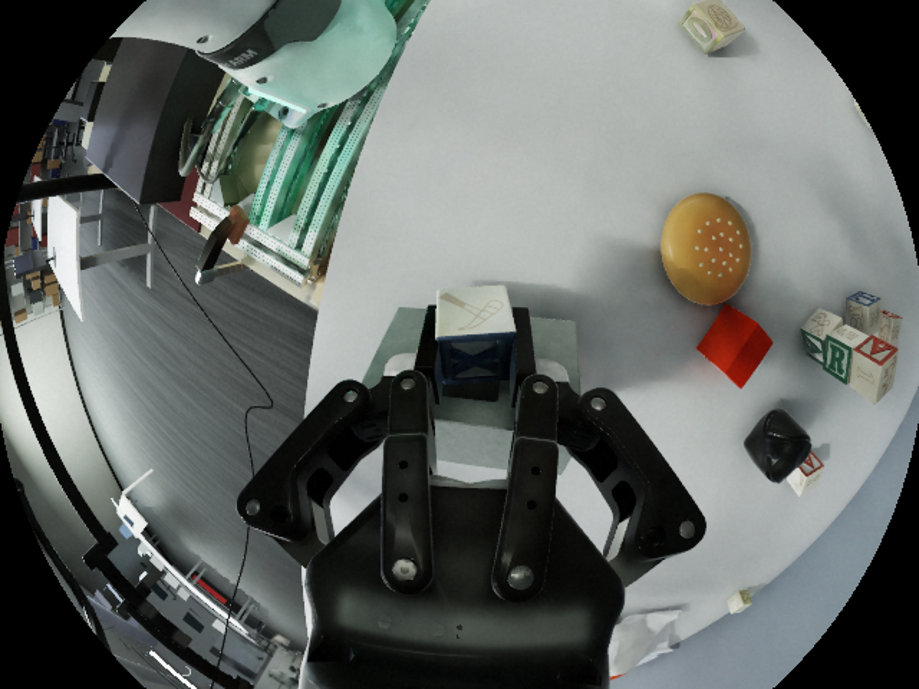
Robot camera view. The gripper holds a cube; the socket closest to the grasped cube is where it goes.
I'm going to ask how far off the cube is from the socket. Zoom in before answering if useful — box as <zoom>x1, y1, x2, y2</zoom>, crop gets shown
<zoom>370, 240, 540, 410</zoom>
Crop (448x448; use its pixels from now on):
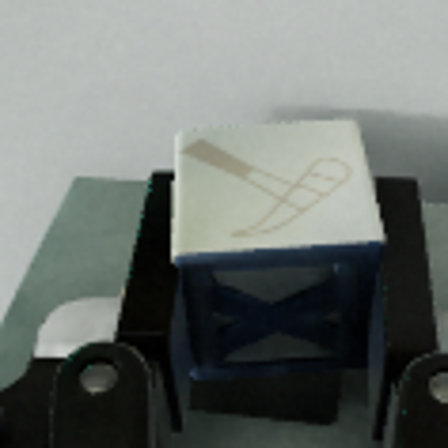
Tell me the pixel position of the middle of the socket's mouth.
x=254, y=339
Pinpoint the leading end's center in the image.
x=277, y=308
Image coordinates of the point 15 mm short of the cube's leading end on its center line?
x=275, y=247
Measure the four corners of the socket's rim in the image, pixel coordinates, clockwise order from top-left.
x=186, y=264, x=356, y=281, x=335, y=427, x=141, y=403
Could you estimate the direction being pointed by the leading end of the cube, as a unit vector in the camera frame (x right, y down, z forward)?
[0.05, 0.69, 0.72]
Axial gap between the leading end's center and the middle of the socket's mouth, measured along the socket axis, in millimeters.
1.9 mm
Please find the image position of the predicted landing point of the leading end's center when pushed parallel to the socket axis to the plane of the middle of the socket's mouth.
x=277, y=315
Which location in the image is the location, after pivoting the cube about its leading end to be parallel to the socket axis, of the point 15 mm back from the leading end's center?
x=274, y=246
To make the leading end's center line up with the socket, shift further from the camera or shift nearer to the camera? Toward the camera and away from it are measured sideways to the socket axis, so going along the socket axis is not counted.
Nearer
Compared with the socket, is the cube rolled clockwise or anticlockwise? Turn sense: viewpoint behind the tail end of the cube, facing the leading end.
Anticlockwise
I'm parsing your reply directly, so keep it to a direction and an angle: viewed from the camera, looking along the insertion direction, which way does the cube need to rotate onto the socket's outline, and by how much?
clockwise 13°
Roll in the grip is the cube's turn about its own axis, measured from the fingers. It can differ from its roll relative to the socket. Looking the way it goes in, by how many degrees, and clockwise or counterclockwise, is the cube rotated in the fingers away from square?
It's rotated 6° counterclockwise away from square.
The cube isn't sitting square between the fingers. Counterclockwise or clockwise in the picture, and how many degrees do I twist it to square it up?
Clockwise, 6°
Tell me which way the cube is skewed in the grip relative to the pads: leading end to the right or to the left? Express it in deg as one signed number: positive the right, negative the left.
1
